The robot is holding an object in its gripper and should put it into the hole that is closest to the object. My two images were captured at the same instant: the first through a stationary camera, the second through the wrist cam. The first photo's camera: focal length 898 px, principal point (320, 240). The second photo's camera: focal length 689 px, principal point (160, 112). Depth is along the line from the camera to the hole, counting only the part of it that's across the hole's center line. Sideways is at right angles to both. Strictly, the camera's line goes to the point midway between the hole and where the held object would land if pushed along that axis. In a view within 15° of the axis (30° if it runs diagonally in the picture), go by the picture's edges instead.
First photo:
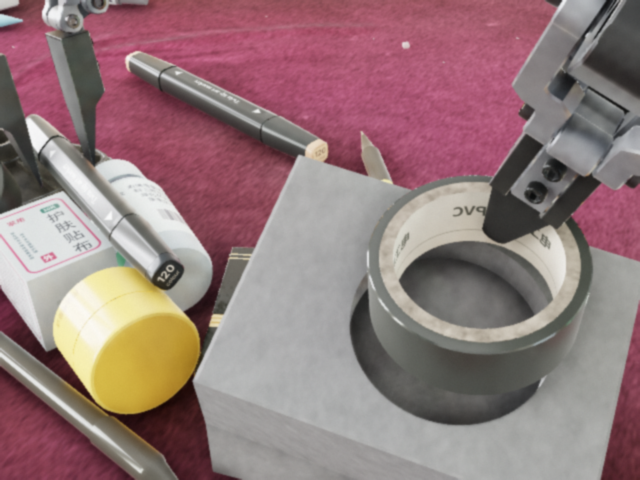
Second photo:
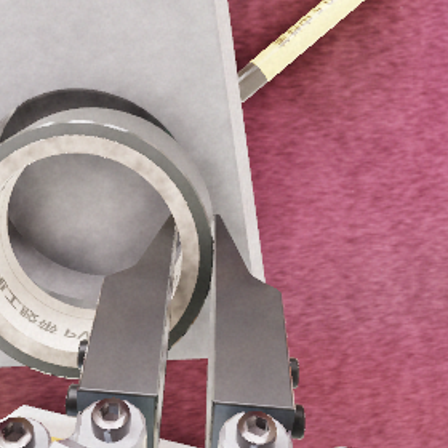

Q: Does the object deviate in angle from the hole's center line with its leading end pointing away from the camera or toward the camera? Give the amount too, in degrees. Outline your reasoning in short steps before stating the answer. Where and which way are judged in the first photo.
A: If it were straight, the object would be seen about 27° from end-on
It's seen about 34° from end-on
Its back end leans 34 - 27 = 7° away from the camera, so its leading end points toward the camera
Answer: toward, 7°
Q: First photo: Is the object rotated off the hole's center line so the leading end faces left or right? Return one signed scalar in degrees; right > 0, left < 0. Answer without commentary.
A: +7
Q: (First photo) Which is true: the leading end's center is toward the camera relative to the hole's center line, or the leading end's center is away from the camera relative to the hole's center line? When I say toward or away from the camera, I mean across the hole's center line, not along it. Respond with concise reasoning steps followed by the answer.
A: The first photo: leading end at (473, 303), hole at (452, 325)
The second photo: leading end at (95, 224), hole at (84, 198)
Let g be the gap along the axis, d the offset away from the first photo's camera, and s the offset to the right in the first photo
s ≈ 3.4 mm
In the first photo it looks 7.6 mm out along the axis: 0.43 g + 0.9 d - 0.01 s = 7.6
In the second photo it looks 3.5 mm out along the axis: 0.46 g - 0.58 d + 0.67 s = 3.5
Solving: g = 8.3 mm, d = 4.5 mm
Answer: away
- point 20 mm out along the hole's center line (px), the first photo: (462, 294)
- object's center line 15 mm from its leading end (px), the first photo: (476, 271)
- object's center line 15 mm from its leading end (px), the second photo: (84, 244)
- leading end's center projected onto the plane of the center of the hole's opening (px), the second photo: (103, 210)
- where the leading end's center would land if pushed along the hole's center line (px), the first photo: (468, 316)
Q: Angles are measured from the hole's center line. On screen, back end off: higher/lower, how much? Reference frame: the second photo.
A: Higher, 8°
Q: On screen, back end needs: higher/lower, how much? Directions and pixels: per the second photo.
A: Lower, 8°
